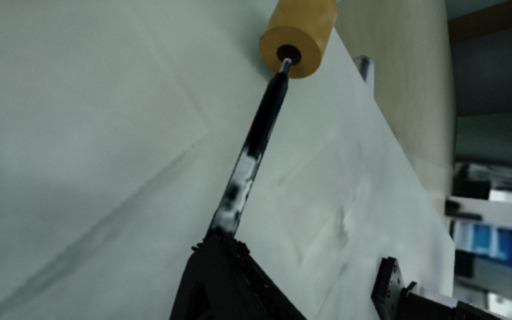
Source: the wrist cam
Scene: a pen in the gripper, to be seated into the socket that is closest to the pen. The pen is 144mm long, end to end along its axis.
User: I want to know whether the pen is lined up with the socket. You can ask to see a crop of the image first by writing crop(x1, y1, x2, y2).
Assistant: crop(230, 0, 330, 100)
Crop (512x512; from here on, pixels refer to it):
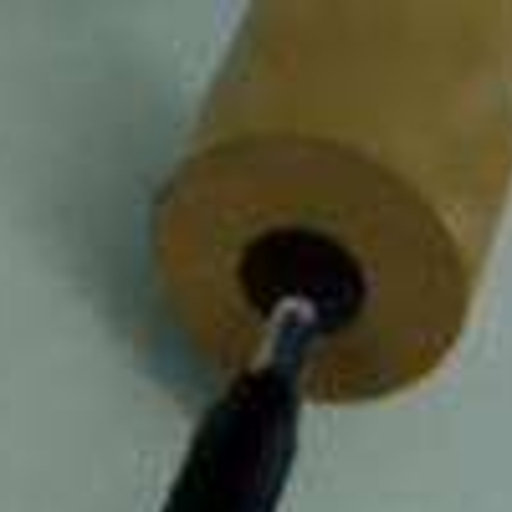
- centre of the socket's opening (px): (301,284)
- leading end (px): (295,315)
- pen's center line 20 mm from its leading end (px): (237,465)
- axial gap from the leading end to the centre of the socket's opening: 5.7 mm
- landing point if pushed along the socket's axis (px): (311,275)
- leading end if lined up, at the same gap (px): (285,324)
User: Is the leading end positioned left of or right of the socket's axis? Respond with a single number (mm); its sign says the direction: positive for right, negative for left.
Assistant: 0.6
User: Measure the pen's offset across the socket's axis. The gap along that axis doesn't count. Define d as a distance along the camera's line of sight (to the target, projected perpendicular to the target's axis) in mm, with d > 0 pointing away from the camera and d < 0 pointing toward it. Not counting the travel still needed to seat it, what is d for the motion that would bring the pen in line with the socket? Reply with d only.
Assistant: 1.7
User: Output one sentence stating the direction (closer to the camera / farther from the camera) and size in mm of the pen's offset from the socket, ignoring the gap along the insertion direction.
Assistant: The pen is 1.7 mm closer to the camera.
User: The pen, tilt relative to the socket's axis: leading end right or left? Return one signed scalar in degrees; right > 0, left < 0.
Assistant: -1
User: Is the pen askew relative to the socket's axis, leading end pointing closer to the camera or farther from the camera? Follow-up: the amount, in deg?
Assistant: farther, 1 deg
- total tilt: 1 deg
